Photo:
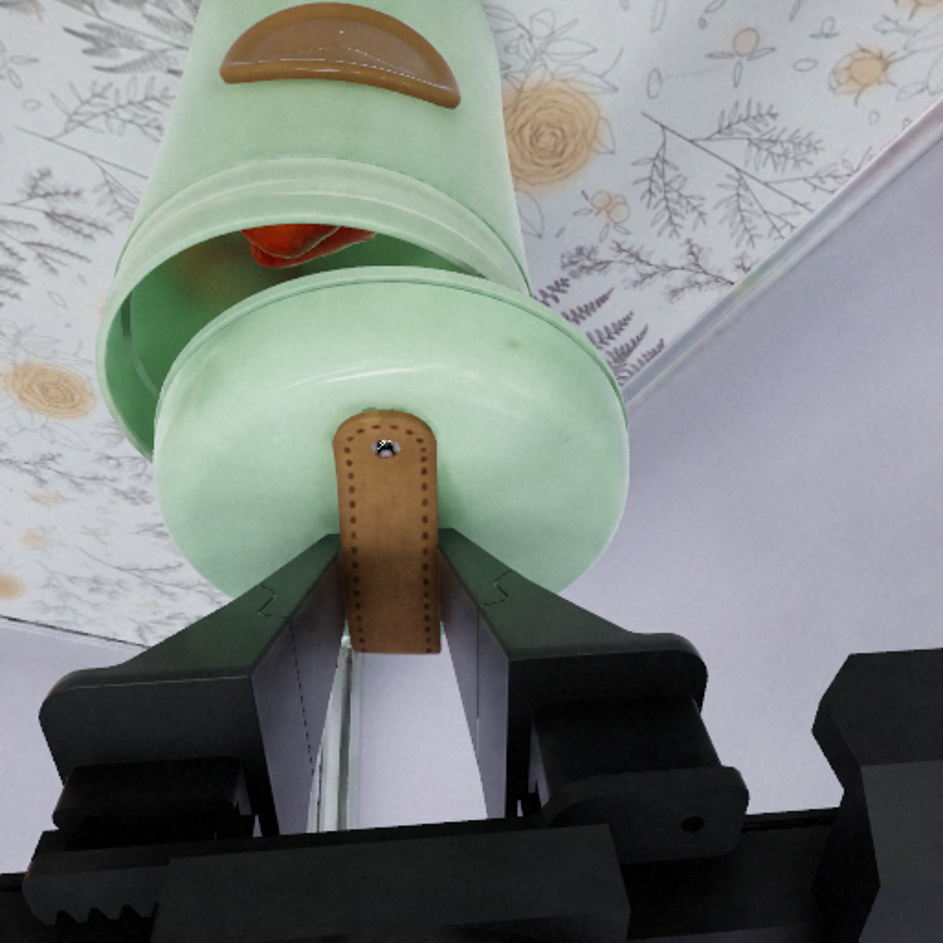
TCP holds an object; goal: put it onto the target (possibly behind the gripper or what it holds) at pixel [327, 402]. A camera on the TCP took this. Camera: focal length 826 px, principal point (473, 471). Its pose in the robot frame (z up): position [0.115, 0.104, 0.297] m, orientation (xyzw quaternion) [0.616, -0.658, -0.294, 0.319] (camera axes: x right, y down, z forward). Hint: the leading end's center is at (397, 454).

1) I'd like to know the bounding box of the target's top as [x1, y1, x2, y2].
[94, 214, 540, 527]
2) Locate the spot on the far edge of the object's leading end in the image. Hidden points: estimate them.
(387, 578)
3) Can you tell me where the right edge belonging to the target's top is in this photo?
(540, 411)
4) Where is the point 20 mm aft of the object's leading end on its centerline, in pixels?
(397, 520)
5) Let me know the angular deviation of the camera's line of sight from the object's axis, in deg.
48.9
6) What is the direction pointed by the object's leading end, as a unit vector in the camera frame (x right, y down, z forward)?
[-0.05, -0.77, 0.64]
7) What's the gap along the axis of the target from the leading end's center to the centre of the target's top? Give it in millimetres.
8.3 mm
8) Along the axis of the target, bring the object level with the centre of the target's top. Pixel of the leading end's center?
(397, 429)
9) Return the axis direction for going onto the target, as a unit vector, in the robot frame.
[0.00, 0.00, -1.00]
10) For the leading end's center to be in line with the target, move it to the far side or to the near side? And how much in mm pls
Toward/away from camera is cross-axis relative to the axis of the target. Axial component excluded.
8.8 mm to the near side
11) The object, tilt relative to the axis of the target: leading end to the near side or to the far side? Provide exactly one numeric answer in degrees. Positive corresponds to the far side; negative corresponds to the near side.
1.2
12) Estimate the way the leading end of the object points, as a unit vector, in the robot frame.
[-0.02, 0.00, -1.00]
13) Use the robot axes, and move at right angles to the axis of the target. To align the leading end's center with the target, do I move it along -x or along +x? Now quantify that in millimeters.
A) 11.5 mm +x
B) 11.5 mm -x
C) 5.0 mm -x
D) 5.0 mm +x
A
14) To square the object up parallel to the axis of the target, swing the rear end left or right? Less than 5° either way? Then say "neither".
neither
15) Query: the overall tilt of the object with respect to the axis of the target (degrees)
1.2
